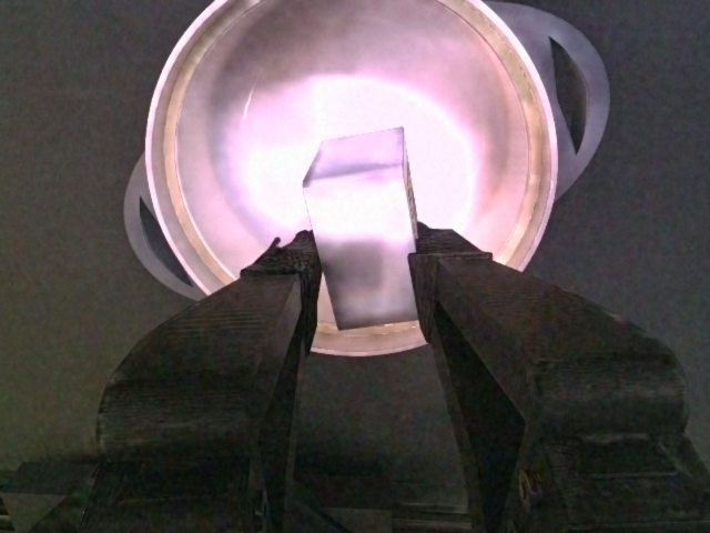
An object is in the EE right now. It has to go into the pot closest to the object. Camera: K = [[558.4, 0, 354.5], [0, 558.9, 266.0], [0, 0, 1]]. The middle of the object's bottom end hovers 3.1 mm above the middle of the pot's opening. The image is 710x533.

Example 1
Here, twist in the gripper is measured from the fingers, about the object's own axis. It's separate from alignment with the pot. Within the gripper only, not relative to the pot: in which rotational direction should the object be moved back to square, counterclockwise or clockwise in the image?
Clockwise

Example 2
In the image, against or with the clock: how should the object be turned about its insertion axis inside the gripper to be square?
with the clock

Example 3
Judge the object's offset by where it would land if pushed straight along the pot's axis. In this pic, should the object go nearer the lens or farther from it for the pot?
Nearer
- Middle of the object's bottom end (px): (375, 198)
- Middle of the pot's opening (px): (348, 187)
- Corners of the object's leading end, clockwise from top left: (323, 139), (403, 124), (423, 253), (351, 263)
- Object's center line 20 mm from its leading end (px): (371, 227)
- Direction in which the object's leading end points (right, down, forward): [0.08, -0.47, 0.88]
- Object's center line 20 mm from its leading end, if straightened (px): (373, 226)
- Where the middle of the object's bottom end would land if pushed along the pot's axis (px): (376, 195)
